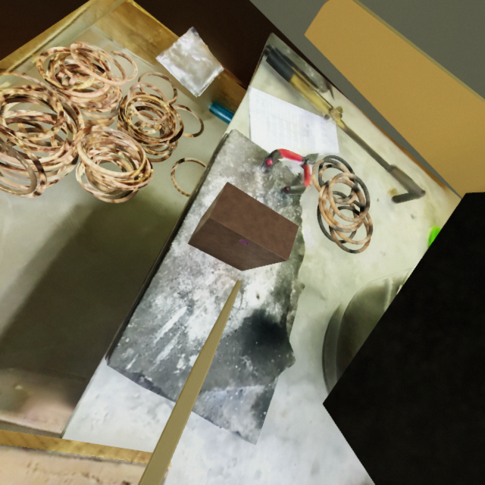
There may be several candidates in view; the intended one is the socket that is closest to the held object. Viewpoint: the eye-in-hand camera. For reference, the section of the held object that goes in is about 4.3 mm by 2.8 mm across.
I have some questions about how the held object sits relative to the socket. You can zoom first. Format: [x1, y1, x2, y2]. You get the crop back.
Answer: [190, 220, 310, 340]
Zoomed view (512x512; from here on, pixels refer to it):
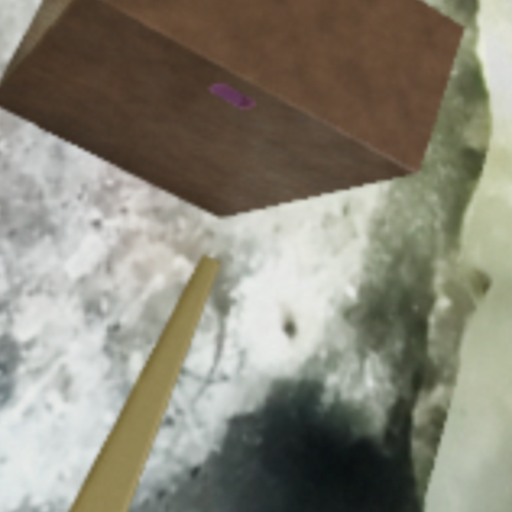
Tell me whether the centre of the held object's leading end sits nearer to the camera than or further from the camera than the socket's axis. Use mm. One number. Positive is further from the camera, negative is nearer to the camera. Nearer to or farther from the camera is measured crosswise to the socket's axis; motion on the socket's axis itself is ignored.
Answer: -4.2
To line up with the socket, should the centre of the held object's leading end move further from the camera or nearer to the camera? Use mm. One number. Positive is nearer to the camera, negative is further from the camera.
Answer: -4.2
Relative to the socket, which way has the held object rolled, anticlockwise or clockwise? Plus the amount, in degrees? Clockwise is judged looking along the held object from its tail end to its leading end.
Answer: Can't tell exactly from this view: probably between 29° clockwise and 15° anticlockwise. A closer look or another angle would help.
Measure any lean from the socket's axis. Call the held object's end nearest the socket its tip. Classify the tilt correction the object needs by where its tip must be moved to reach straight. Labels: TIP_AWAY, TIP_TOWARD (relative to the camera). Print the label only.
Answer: TIP_TOWARD
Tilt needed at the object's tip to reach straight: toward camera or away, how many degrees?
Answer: Toward, 4°
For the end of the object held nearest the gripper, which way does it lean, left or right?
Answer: left
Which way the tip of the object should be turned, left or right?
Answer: It should be turned to the left.
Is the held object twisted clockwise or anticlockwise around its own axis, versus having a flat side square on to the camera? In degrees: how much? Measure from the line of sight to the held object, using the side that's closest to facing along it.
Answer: Hard to tell from this view: probably between 34° clockwise and 11° anticlockwise. A closer look or another angle would help.
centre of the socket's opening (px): (232, 96)
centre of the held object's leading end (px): (211, 259)
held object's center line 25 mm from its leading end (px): (124, 454)
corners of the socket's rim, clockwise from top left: (209, 90), (221, 83), (255, 102), (242, 108)
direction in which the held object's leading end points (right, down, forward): [0.39, -0.82, 0.42]
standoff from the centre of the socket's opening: 23.3 mm
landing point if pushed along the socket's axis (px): (273, 100)
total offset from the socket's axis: 6.9 mm
